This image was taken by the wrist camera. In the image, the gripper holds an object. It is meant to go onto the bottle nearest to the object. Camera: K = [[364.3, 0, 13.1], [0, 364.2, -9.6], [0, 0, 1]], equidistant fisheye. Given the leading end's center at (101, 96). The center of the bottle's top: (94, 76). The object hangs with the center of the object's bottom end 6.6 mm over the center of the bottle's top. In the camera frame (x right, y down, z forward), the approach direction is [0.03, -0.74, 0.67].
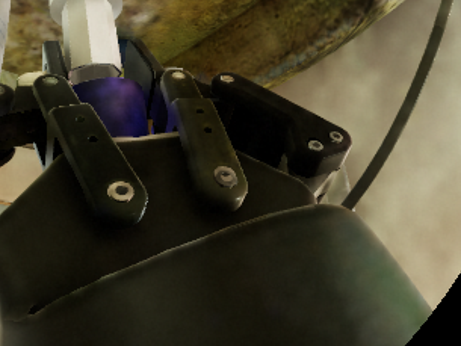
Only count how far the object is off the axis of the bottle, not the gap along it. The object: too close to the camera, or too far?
Too far
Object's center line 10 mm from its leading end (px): (103, 118)
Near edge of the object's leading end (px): (99, 77)
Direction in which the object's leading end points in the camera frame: [0.02, -0.73, 0.68]
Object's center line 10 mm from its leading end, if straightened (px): (103, 118)
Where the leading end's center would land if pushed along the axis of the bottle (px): (99, 83)
